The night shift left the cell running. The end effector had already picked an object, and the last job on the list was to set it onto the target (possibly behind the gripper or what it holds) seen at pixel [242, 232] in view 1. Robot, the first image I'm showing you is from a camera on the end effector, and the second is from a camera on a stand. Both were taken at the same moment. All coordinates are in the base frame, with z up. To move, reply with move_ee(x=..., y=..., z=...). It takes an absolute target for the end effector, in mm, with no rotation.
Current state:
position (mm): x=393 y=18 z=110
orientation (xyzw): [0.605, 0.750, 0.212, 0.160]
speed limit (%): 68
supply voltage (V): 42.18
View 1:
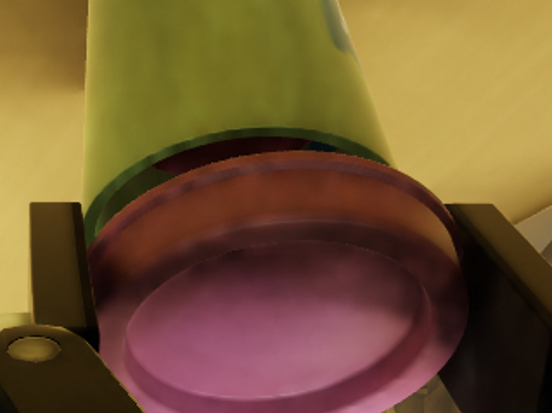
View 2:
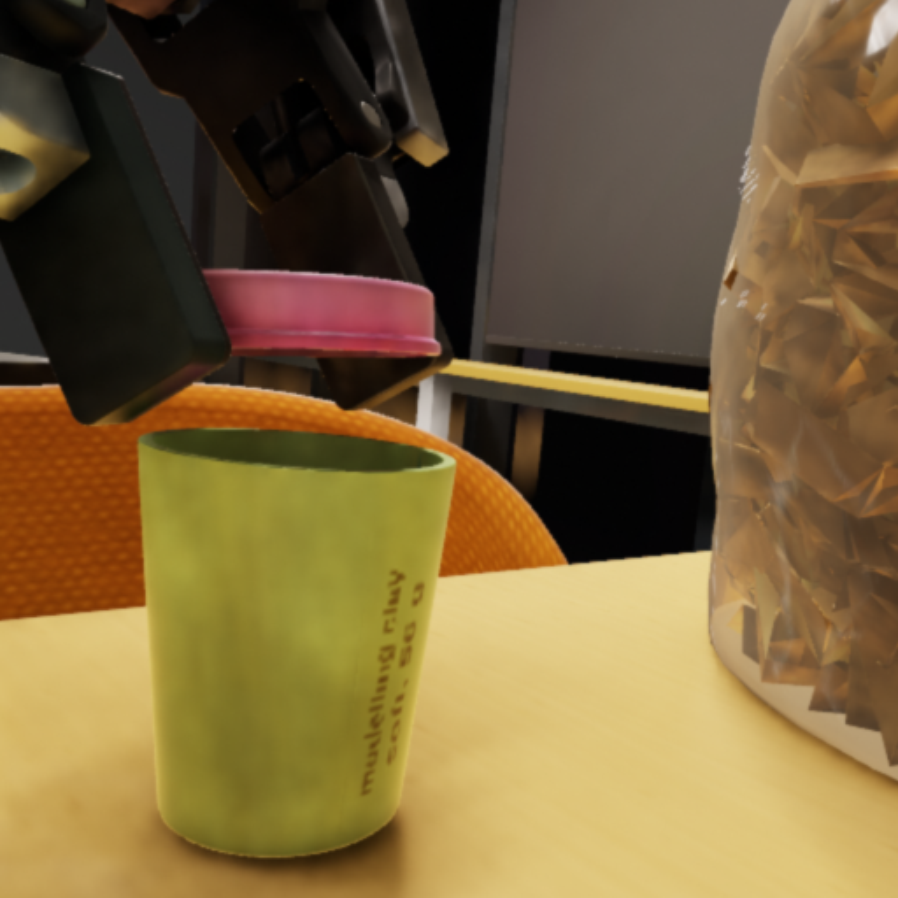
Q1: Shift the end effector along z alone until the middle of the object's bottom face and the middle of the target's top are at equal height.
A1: move_ee(x=393, y=18, z=97)
